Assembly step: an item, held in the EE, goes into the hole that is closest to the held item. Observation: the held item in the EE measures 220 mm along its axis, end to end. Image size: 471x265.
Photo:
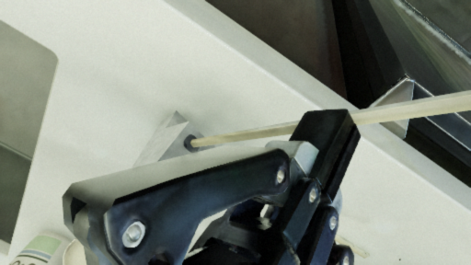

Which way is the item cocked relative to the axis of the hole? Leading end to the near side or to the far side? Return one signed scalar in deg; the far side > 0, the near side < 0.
-17
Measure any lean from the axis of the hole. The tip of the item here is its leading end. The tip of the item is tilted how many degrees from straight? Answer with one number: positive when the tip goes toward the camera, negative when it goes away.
+17°
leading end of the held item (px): (193, 143)
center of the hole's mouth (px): (192, 143)
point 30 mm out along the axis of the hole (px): (215, 140)
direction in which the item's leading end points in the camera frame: [-0.76, 0.13, 0.63]
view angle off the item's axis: 43°
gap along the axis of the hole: 2.4 mm
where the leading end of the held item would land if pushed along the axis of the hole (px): (191, 143)
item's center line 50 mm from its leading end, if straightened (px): (238, 136)
